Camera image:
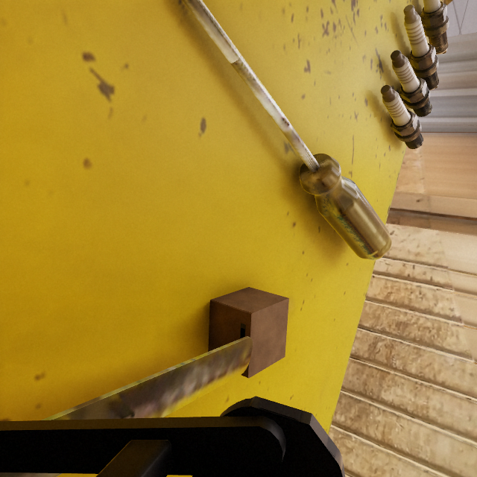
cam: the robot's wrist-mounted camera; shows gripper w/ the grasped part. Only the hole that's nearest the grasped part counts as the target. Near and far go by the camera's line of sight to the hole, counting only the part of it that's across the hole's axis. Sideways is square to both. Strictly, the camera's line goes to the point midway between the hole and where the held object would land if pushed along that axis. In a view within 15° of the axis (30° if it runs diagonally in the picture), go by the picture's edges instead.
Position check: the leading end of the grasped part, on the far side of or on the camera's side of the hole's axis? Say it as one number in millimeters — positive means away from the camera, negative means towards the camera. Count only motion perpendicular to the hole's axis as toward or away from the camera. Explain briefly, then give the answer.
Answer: Leading end at (250, 352), hole at (242, 346)
Gap along the axis ≈ 1.1 mm
Pushed straight in, it lands at (251, 351)
Its miss has a component of 6.6 px towards the camera
Scale that way ≈ 1.59 px/mm
Offset = 6.6 / 1.59 = 4.2 mm
=> -4.2

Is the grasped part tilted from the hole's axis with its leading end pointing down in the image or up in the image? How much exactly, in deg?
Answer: Down, 1°

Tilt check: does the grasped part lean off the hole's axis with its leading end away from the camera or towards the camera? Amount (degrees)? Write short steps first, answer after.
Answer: If it were straight, the grasped part would be seen about 43° from end-on
It's seen about 32° from end-on
Its tail end leans 43 - 32 = 11° towards the camera, so its leading end points away from the camera
=> Away, 11°
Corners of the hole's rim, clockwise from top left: (240, 327), (245, 329), (243, 365), (239, 363)
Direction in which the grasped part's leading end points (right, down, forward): [0.50, 0.00, 0.86]
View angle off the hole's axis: 44°
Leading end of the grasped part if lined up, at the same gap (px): (240, 347)
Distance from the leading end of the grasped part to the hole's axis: 5.7 mm
